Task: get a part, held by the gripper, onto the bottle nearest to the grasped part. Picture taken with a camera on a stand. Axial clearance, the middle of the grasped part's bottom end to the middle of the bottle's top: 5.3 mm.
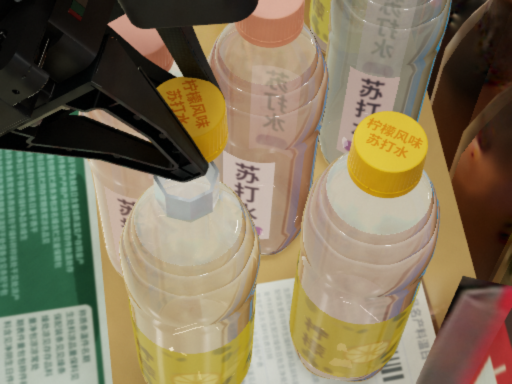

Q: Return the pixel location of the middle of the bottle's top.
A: (186, 174)
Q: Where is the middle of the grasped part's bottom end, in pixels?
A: (188, 134)
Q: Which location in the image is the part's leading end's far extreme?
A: (187, 102)
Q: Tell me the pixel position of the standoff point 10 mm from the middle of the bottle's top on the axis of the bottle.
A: (185, 160)
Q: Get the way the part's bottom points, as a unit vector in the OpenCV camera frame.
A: [-0.01, 0.53, 0.85]
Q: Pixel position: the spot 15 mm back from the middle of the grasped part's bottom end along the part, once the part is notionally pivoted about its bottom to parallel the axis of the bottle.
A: (187, 112)
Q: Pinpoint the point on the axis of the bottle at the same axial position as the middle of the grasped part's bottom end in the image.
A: (185, 166)
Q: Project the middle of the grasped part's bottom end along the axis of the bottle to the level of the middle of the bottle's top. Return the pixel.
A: (188, 142)
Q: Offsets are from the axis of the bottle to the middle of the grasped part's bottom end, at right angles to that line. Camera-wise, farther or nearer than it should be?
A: Farther
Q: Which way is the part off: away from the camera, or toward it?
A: away
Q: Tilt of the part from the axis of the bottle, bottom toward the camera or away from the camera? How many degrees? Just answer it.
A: Toward, 1°
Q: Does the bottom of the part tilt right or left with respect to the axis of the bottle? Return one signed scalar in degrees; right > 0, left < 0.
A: +1
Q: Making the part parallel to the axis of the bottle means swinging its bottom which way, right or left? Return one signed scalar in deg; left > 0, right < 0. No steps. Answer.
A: +1
